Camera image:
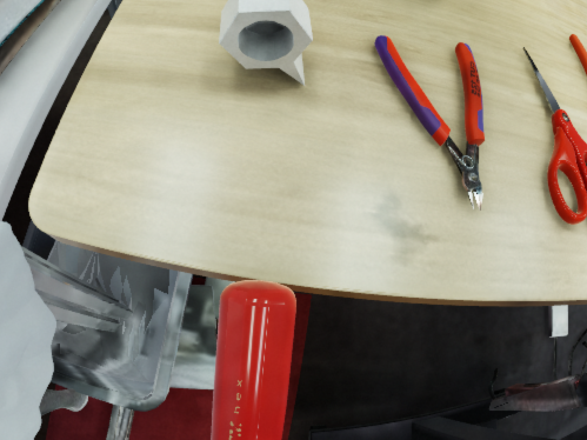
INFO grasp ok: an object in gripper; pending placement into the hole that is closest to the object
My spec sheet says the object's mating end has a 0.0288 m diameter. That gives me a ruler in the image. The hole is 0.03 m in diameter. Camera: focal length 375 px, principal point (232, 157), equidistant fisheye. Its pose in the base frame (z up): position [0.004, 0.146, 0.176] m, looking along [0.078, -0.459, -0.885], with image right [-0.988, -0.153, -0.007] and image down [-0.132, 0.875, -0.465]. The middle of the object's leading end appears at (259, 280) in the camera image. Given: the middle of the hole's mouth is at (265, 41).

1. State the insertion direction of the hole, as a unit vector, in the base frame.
[0.12, -0.99, 0.00]
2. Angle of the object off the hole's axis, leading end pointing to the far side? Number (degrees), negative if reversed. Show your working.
If it were straight, the object would be seen about 81° from end-on
It's seen about 96° from end-on
Its back end leans 96 - 81 = 15° to the far side, so its leading end points to the near side
Answer: -15
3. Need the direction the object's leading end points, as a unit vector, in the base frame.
[0.07, -0.96, 0.26]
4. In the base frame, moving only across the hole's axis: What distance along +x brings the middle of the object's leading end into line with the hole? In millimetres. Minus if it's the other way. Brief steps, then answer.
Move right ≈ 3.1 mm, along [-0.99, -0.12, 0.07]
Move to the far side ≈ 0.3 mm, along [-0.07, -0.01, -1.00]
x: 3.1 × -0.99 + 0.3 × -0.07 = -3.1 mm
Answer: -3.1
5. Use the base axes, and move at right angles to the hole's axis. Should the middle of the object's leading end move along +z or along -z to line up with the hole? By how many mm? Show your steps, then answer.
Move right ≈ 3.1 mm, along [-0.99, -0.12, 0.07]
Move to the far side ≈ 0.3 mm, along [-0.07, -0.01, -1.00]
z: 3.1 × 0.07 + 0.3 × -1.0 = -0.1 mm
Answer: 0.1 mm -z
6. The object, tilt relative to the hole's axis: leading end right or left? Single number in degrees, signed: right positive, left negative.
3
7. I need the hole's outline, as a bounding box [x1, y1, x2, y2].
[237, 20, 293, 61]
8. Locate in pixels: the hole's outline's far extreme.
(266, 61)
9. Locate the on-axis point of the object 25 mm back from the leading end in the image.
(254, 344)
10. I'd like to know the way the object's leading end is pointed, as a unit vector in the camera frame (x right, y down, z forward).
[0.07, -0.97, 0.22]
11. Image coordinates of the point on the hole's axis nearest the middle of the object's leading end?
(268, 280)
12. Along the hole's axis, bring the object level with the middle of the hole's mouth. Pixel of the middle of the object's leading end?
(259, 41)
